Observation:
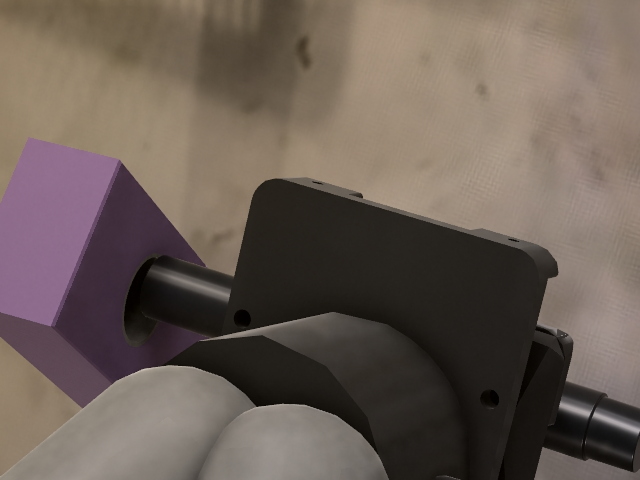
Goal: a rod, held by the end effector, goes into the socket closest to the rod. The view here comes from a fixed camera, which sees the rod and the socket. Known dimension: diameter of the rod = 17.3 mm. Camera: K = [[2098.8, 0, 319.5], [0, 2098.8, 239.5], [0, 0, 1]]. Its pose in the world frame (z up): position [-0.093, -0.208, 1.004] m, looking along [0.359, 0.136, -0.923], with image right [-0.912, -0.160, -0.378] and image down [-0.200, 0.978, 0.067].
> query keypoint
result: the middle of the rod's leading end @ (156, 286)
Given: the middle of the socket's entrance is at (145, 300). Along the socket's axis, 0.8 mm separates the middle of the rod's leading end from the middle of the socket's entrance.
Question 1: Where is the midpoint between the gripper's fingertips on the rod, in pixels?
(501, 390)
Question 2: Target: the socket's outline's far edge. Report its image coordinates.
(163, 304)
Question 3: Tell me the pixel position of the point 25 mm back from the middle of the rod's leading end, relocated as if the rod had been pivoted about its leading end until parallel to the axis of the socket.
(240, 308)
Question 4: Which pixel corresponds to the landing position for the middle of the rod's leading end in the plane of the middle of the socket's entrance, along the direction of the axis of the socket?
(153, 285)
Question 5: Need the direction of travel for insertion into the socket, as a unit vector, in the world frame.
[1.00, -0.03, 0.00]
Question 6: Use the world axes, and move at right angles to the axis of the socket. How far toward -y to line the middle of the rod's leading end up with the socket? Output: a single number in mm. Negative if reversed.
-3.8
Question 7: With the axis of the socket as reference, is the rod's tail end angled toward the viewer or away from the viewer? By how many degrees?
1 degree toward
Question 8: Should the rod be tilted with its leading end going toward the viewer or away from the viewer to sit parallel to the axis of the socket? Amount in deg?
1 degree toward
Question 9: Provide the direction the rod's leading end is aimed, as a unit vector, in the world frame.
[1.00, -0.07, -0.03]
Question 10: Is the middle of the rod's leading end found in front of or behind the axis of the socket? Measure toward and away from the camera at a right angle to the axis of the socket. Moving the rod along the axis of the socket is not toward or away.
behind
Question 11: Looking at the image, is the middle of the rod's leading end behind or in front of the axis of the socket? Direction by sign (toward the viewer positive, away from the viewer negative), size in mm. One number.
-2.4
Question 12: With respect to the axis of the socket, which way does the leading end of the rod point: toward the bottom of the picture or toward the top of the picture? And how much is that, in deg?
3 degrees up
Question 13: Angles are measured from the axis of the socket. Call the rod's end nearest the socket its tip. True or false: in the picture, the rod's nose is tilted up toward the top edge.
True
